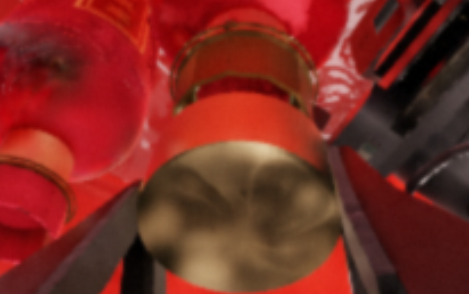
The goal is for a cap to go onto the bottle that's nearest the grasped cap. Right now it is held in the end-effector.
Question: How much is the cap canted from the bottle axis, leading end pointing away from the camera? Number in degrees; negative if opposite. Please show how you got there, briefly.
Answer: If it were straight, the cap would be seen about 46° from end-on
It's seen about 37° from end-on
Its rear end leans 46 - 37 = 9° closer to the camera, so its leading end points farther from the camera
=> 9

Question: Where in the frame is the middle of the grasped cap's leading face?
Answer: [241, 170]

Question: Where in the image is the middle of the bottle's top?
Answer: [241, 130]

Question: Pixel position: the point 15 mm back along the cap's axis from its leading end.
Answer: [239, 207]

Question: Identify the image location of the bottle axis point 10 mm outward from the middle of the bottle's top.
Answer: [240, 154]

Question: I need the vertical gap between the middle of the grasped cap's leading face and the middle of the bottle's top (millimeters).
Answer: 18.4

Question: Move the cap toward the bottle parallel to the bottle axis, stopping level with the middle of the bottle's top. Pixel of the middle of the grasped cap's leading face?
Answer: [243, 125]

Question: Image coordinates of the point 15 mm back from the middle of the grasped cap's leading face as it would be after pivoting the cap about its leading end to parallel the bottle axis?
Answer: [239, 213]
